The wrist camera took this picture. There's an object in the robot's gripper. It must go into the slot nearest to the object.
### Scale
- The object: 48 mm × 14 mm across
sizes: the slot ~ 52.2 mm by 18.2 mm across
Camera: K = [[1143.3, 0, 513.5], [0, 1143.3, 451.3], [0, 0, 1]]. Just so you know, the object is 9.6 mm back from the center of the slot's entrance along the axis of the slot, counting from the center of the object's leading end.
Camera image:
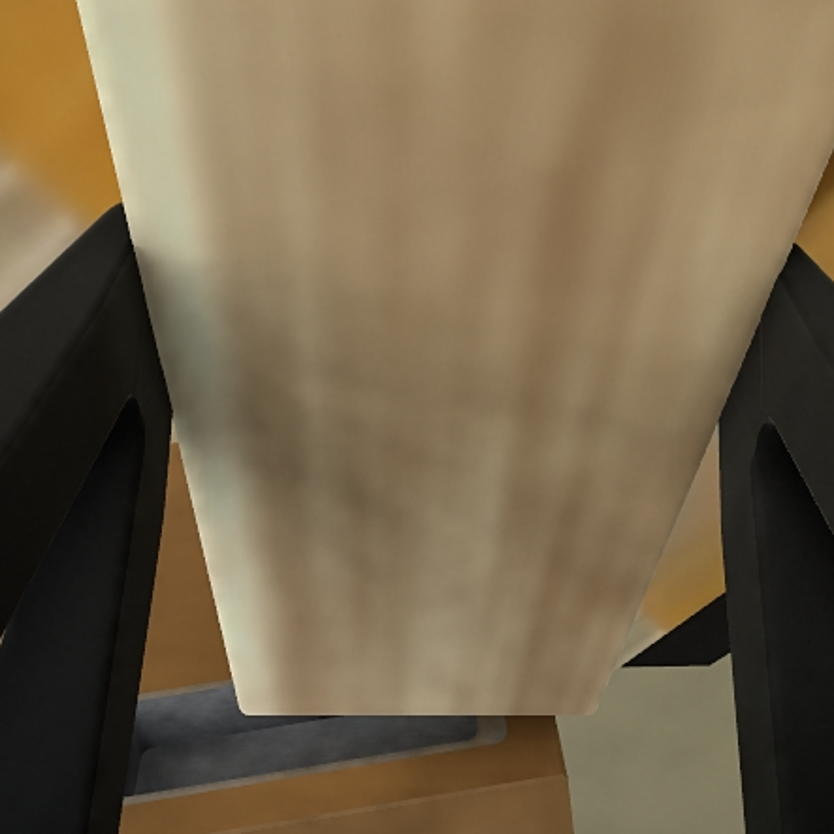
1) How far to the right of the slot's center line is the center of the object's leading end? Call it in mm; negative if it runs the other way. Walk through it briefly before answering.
Leading end at x=421, y=670, slot at x=294, y=720
Gap along the axis ≈ 9.6 mm
Pushed straight in, it lands at x=431, y=718
Its miss has a component of 132.8 px right
Scale that way ≈ 7.08 px/mm
Offset = 132.8 / 7.08 = 18.8 mm
Answer: 18.8
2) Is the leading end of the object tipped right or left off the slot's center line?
left
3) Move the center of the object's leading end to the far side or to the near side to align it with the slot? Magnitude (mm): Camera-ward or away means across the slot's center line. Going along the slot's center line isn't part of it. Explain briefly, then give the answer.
Leading end at x=421, y=670, slot at x=294, y=720
Gap along the axis ≈ 9.6 mm
Pushed straight in, it lands at x=431, y=718
Its miss has a component of 36.3 px to the near side
Scale that way ≈ 5.09 px/mm
Offset = 36.3 / 5.09 = 7.1 mm
Answer: far side, 7.1 mm
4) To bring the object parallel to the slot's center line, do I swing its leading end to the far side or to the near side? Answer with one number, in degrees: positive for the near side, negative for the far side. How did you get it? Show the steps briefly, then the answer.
If it were straight, the object would be seen about 46° from end-on
It's seen about 24° from end-on
Its rear end leans 46 - 24 = 22° to the near side, so its leading end points to the far side
Answer: 22
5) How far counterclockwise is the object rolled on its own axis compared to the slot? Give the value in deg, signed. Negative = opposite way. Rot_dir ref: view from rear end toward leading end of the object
-5
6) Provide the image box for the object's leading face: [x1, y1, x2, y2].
[238, 623, 596, 719]
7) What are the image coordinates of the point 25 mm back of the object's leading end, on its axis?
x=429, y=583
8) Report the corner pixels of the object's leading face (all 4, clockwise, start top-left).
x=248, y=623, x=588, y=625, x=596, y=718, x=238, y=719
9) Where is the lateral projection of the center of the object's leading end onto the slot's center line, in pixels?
x=280, y=673
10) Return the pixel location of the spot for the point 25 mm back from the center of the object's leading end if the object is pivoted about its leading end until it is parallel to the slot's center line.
x=392, y=529
